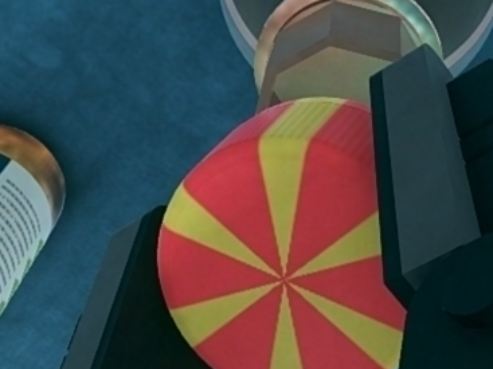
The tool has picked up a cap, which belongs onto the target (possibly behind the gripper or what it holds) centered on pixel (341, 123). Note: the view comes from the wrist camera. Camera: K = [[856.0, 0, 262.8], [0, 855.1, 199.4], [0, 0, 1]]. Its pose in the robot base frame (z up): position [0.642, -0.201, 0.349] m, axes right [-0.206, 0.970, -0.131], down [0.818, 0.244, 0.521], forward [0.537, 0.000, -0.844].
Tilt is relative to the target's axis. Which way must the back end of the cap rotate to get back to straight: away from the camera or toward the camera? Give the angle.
Away from the camera, 14°

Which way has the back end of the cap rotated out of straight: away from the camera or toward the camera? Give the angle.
Toward the camera, 14°

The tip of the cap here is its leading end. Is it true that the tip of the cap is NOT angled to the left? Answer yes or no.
yes

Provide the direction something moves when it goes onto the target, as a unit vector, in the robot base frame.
[0.00, 0.00, -1.00]

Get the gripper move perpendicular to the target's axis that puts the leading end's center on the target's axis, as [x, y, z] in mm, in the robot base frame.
[-2.4, -0.1, 0.0]

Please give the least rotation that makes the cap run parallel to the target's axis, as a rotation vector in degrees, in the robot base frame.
[-13, 12, 0]

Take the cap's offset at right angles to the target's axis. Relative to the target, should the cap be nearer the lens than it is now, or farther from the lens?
Nearer
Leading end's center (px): [326, 226]
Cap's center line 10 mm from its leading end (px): [304, 254]
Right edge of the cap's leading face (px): [458, 252]
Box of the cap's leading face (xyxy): [203, 96, 460, 346]
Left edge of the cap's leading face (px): [204, 203]
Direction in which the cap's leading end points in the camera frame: [0.30, -0.27, 0.91]
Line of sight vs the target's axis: 26°
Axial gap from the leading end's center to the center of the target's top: 23.4 mm
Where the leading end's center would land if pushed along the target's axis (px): [337, 137]
